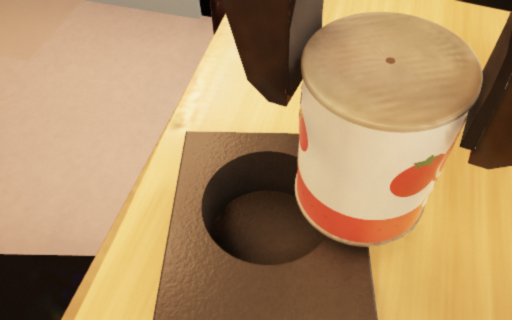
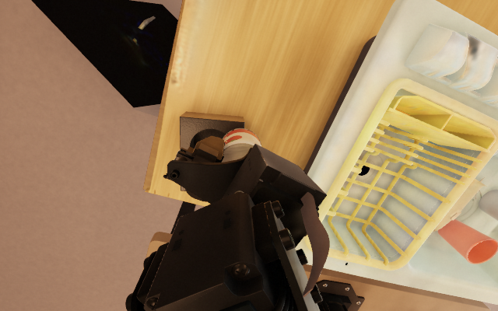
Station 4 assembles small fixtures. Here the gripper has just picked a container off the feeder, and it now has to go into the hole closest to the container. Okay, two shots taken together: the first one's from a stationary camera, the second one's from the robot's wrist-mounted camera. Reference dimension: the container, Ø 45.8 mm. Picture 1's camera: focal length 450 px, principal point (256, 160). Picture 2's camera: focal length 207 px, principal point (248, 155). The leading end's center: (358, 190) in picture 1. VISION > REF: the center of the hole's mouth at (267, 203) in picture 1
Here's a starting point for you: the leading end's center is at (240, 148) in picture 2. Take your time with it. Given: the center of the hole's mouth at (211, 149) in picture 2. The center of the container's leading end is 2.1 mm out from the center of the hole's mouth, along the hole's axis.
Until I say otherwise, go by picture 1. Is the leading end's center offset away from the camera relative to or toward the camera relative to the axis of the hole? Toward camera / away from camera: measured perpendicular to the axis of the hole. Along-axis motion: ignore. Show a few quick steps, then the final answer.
Picture 1: leading end at (358, 190), hole at (267, 203)
Picture 2: leading end at (240, 148), hole at (211, 149)
Let g be the gap along the axis, d the offset away from picture 1's camera, and s the offset to the right in picture 1
s ≈ 31.2 mm
In picture 1 it looks 5.1 mm out along the axis: 0.53 g + 0.83 d - 0.15 s = 5.1
In picture 2 it looks -10.2 mm out along the axis: 0.35 g - 0.94 d - 0.03 s = -10.2
Solving: g = 1.9 mm, d = 10.6 mm
=> away
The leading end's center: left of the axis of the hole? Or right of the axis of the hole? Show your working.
Leading end at (358, 190), hole at (267, 203)
Gap along the axis ≈ 2.1 mm
Pushed straight in, it lands at (357, 193)
Its miss has a component of 87.1 px right
Scale that way ≈ 2.79 px/mm
Offset = 87.1 / 2.79 = 31.2 mm
=> right
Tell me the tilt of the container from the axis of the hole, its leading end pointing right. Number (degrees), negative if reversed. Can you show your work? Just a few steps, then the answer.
Leading end at (358, 190)
50 mm back along its center line: (384, 86)
If it were straight, that would be at (389, 87)
The difference has a component of 5.1 px left
At about 3.77 px/mm, that's 5.1 / 3.77 = 1.4 mm
Its rear end leans asin(1.4 / 50) = 2° that way, so its leading end points right
=> 2
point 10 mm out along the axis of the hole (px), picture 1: (268, 187)
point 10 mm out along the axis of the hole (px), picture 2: (210, 152)
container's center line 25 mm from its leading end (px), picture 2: (241, 155)
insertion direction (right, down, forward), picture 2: [-0.08, -0.36, 0.93]
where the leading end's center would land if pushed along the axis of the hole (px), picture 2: (240, 147)
